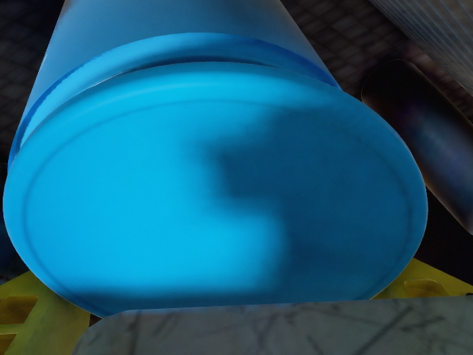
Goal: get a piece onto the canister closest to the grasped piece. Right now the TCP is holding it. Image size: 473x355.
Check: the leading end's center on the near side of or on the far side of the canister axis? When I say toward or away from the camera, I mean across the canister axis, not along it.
far side
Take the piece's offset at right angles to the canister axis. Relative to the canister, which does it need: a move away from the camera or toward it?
toward
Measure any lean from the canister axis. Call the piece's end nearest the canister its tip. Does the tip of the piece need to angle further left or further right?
Further left
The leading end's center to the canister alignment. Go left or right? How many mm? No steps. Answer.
3.6 mm left
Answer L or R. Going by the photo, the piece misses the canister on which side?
R
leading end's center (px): (225, 241)
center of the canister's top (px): (205, 208)
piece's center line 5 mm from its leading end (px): (224, 257)
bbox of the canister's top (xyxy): [20, 55, 357, 294]
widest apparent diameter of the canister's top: 339 px
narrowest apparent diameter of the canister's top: 239 px
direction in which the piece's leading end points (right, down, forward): [-0.05, -0.72, 0.69]
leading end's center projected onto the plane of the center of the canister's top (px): (218, 208)
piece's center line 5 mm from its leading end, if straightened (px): (228, 256)
